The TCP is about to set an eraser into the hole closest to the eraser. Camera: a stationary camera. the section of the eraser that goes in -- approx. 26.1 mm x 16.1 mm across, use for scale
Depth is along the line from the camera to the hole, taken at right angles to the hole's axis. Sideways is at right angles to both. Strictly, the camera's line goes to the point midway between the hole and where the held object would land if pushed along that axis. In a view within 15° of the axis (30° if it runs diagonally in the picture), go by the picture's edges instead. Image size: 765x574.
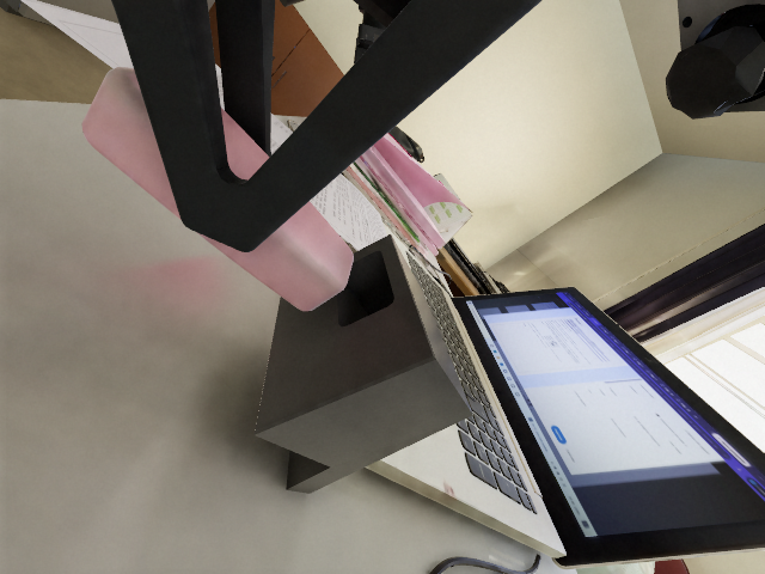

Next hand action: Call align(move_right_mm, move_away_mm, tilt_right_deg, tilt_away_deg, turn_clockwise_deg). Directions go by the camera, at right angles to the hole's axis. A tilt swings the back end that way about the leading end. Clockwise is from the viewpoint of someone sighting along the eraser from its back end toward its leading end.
align(6.6, 0.4, 7, -13, -7)

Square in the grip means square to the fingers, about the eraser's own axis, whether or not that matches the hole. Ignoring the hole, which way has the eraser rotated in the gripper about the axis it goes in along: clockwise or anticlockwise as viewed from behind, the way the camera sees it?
clockwise

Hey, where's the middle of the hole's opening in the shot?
[361, 285]

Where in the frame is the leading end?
[334, 284]

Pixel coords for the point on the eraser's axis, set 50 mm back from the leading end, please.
[182, 140]

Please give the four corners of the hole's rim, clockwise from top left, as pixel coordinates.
[336, 271], [380, 248], [395, 302], [338, 329]

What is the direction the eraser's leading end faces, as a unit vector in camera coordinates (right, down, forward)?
[0.62, 0.65, 0.44]

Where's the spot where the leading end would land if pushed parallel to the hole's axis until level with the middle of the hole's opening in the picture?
[346, 298]

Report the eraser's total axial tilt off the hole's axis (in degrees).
15 deg
